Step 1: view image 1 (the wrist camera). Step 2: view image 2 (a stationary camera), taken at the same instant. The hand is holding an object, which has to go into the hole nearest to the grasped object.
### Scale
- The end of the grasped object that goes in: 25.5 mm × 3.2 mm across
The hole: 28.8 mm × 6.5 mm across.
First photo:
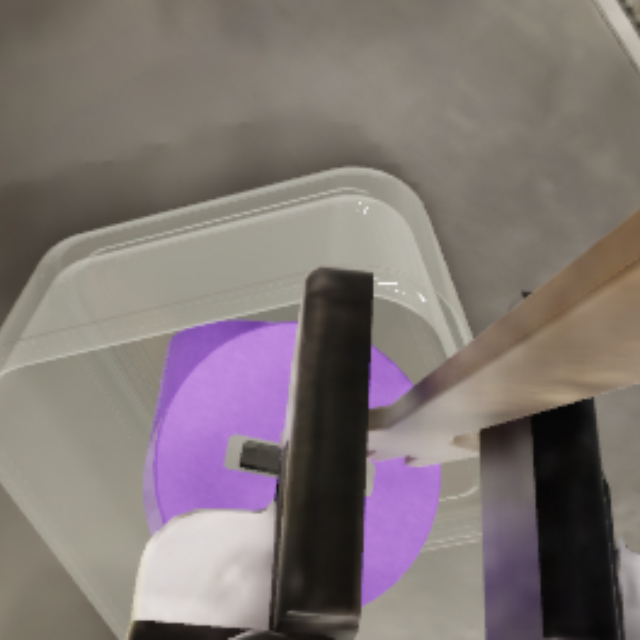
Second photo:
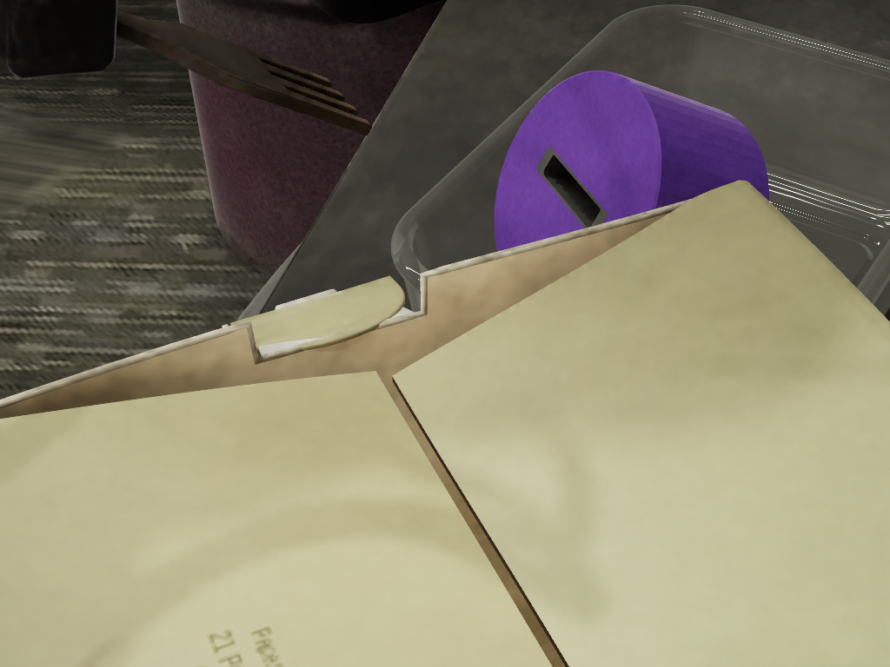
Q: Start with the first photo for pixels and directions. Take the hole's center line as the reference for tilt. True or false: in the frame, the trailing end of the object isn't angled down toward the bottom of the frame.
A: False
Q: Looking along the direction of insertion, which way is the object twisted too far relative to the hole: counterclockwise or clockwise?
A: counterclockwise
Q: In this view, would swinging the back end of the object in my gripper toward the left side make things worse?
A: Yes
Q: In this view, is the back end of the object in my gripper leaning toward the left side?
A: Yes
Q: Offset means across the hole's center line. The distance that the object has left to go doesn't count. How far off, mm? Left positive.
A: 5.8 mm
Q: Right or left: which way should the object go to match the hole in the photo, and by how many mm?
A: Right, 5.8 mm
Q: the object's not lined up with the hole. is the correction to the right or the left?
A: to the right
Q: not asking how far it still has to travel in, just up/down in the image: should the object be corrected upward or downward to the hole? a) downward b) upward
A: b
